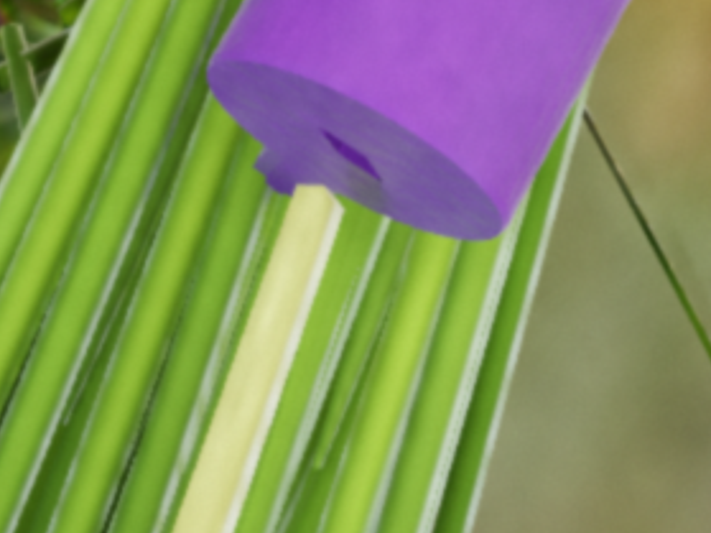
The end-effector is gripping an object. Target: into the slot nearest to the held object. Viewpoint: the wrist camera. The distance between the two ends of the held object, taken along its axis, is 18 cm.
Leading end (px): (325, 186)
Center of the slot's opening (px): (351, 155)
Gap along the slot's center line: 5 mm
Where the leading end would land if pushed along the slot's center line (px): (361, 120)

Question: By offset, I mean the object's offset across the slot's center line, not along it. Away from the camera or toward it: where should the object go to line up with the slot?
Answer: Away from it

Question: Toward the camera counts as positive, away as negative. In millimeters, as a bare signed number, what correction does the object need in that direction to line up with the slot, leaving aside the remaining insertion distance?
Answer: -9

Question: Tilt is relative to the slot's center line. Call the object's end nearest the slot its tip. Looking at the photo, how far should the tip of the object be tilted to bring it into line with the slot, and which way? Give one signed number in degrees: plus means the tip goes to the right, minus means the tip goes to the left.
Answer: 8°

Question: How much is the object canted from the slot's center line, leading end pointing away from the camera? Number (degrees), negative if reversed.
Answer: 2
